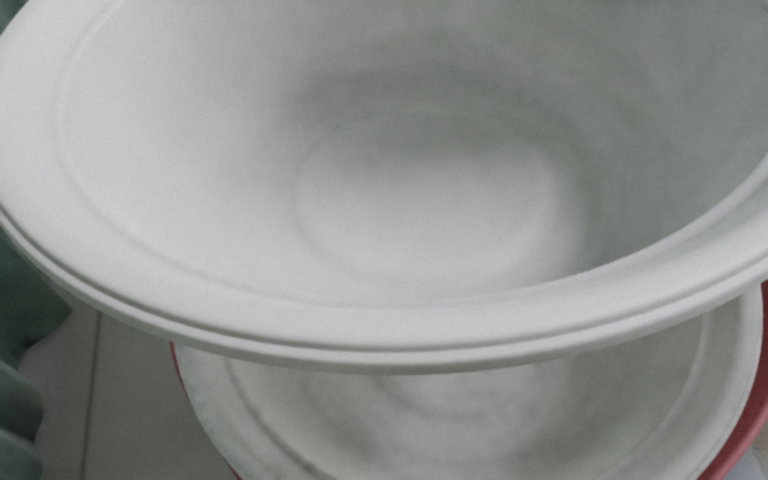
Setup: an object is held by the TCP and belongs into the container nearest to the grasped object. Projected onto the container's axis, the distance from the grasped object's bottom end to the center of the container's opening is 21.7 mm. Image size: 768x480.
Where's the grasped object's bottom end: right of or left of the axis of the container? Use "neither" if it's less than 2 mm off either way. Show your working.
Bottom at (423, 185), container at (451, 247)
Gap along the axis ≈ 21.7 mm
Pushed straight in, it lands at (427, 242)
Its miss has a component of 24.2 px left
Scale that way ≈ 4.17 px/mm
Offset = 24.2 / 4.17 = 5.8 mm
So: left
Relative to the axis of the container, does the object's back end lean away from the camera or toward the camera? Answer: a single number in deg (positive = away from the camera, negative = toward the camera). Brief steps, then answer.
If it were straight, the object would be seen about 39° from end-on
It's seen about 47° from end-on
Its back end leans 47 - 39 = 8° away from the camera, so its bottom points toward the camera
So: 8
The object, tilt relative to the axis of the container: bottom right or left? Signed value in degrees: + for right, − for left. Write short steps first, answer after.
Bottom at (423, 185)
30 mm back along its center line: (416, 63)
If it were straight, that would be at (416, 77)
The difference has a component of 0.1 px left
At about 5.68 px/mm, that's 0.1 / 5.68 = 0.0 mm
Its back end leans asin(0.0 / 30) = 0° that way
So: 0
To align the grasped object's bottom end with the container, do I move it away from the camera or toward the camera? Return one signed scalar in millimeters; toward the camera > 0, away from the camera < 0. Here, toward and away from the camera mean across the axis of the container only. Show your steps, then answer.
Bottom at (423, 185), container at (451, 247)
Gap along the axis ≈ 21.7 mm
Pushed straight in, it lands at (427, 242)
Its miss has a component of 6.3 px away from the camera
Scale that way ≈ 3.47 px/mm
Offset = 6.3 / 3.47 = 1.8 mm
So: 1.8
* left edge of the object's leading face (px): (244, 194)
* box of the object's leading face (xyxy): [241, 79, 614, 342]
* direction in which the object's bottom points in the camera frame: [0.09, 0.67, 0.74]
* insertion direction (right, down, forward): [0.09, 0.56, 0.83]
